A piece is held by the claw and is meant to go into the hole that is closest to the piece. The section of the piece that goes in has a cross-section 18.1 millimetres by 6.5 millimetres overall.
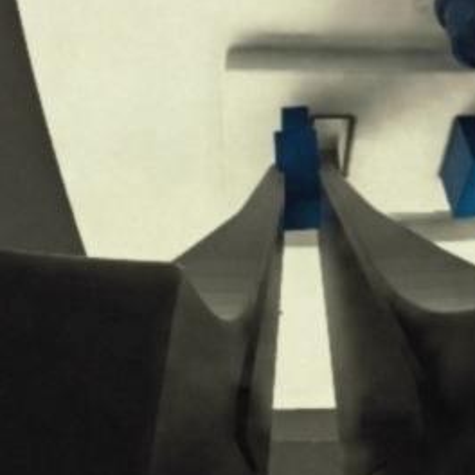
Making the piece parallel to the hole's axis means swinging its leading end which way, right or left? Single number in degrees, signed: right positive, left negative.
-1

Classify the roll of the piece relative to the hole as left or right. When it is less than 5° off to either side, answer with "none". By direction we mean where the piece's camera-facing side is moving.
left

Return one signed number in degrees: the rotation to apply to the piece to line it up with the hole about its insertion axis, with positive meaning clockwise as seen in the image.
8

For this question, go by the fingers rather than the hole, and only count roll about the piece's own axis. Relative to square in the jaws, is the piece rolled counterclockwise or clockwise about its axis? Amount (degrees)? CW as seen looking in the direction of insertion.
6° counterclockwise

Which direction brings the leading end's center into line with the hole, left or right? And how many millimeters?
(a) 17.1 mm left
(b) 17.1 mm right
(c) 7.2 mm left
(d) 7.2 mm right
d

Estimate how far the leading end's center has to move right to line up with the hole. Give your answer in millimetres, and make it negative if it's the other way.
7.2

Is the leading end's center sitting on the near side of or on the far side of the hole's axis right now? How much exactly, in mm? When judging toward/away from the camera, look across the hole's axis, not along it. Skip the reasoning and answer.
6.5 mm to the near side

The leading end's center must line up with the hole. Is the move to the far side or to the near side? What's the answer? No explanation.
far side
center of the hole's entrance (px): (328, 149)
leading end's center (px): (298, 134)
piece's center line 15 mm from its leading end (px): (299, 179)
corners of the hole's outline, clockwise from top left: (314, 119), (350, 119), (342, 177), (309, 177)
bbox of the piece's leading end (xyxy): [280, 104, 313, 161]
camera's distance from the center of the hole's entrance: 14.9 cm
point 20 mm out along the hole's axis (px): (335, 210)
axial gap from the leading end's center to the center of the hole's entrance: 0.3 mm
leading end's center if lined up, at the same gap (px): (328, 150)
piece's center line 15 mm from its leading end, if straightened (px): (300, 179)
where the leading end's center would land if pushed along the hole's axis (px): (298, 133)
